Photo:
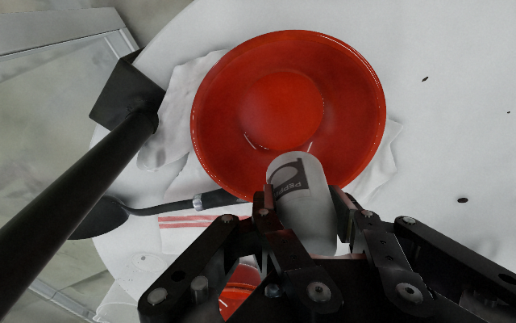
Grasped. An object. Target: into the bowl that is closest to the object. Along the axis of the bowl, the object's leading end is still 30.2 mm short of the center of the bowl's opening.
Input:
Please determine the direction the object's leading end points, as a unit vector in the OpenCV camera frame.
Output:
[0.00, -0.55, 0.84]
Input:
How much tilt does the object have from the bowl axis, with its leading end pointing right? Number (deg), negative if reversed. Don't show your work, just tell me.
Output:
-1
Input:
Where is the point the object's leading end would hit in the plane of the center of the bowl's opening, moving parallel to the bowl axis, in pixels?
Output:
(290, 154)
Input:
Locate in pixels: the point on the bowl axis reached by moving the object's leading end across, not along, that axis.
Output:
(290, 158)
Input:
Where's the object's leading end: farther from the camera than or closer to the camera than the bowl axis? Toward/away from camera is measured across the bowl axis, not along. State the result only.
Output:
farther
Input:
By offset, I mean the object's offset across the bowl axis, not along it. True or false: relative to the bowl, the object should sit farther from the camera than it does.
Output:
False
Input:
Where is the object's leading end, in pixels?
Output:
(294, 175)
